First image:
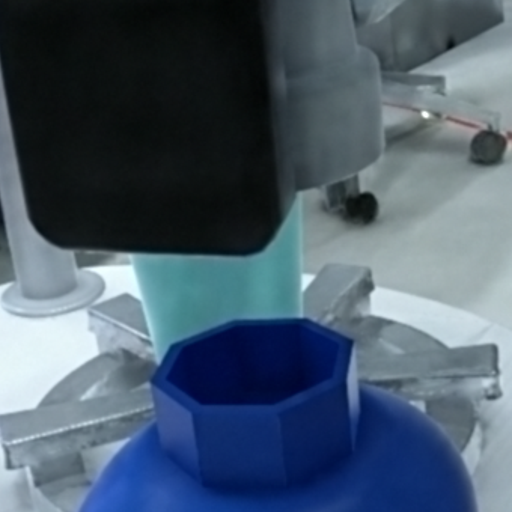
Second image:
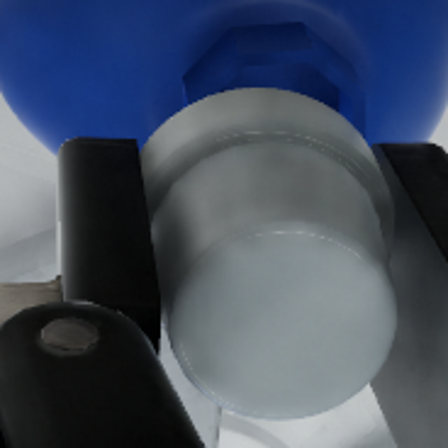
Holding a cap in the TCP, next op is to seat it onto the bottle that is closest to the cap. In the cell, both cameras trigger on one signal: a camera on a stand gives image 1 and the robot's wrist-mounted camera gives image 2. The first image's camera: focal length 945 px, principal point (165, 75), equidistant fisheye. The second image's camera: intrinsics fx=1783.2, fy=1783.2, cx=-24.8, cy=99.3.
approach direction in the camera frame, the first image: [0.14, 0.97, 0.19]
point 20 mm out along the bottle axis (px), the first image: (227, 161)
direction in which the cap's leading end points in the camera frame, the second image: [0.04, -0.37, 0.93]
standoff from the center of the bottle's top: 1.85 cm
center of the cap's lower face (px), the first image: (250, 159)
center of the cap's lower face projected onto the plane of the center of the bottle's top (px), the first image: (271, 335)
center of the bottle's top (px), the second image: (278, 133)
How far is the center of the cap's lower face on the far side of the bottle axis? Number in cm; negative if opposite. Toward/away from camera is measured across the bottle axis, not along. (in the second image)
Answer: -0.23
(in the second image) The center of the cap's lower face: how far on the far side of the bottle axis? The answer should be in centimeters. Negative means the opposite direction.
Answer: -0.23
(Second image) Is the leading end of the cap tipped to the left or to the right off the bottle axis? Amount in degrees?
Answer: right, 1°
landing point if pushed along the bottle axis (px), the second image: (228, 128)
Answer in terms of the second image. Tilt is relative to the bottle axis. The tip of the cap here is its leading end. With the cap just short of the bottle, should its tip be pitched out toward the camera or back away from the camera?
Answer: Out toward the camera
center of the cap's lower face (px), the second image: (251, 206)
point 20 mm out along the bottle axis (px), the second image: (309, 218)
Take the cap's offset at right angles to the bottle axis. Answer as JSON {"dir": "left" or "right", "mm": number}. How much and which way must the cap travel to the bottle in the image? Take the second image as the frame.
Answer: {"dir": "right", "mm": 4.8}
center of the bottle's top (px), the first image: (253, 361)
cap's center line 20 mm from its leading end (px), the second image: (277, 306)
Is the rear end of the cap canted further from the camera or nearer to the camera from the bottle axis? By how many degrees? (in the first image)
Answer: further, 1°
